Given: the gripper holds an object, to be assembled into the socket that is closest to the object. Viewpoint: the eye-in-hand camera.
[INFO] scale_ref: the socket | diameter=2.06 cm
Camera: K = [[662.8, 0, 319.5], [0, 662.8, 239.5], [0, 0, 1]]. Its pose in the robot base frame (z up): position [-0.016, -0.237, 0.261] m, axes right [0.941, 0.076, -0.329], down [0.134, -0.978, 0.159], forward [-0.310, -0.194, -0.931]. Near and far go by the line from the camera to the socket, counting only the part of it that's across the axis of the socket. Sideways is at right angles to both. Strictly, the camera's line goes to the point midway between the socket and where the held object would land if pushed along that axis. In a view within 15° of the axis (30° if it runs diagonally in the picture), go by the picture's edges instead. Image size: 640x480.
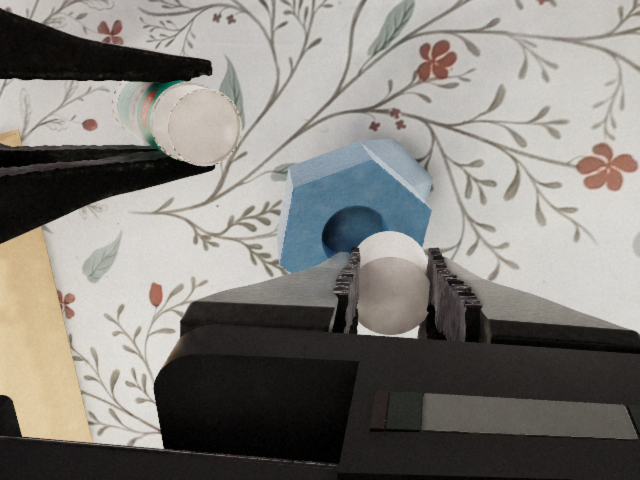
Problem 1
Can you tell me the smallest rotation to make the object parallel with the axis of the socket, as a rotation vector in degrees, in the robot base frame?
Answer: [3, 11, 1]

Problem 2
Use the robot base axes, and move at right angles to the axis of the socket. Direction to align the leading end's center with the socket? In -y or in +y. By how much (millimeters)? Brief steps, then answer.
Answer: Move right ≈ -5.1 mm, along [0.82, 0.49, -0.31]
Move away from the camera ≈ 0.0 mm, along [0.39, -0.86, -0.33]
y: -5.1 × 0.49 + 0.0 × -0.86 = -2.5 mm
Answer: -y, 2.5 mm

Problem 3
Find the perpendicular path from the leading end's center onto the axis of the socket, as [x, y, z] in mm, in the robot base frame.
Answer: [-4.2, -2.5, 1.6]

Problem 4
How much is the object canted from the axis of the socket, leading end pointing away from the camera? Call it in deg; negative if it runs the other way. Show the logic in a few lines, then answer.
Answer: Leading end at (389, 267)
20 mm back along its center line: (389, 296)
If it were straight, that would be at (405, 300)
The difference has a component of 9.6 px toward the camera
At about 3.83 px/mm, that's 9.6 / 3.83 = 2.5 mm
Its tail end leans asin(2.5 / 20) = 7° that way, so its leading end points away from the camera
Answer: 7

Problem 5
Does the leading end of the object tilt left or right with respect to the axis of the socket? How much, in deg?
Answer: Right, 8 degrees

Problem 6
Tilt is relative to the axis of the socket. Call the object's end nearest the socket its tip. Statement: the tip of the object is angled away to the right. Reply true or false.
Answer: true
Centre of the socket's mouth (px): (355, 238)
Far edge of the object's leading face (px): (403, 300)
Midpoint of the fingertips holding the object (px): (390, 282)
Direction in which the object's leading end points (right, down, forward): [0.09, -0.30, 0.95]
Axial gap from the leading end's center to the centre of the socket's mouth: 28.3 mm
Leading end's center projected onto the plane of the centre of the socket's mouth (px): (371, 231)
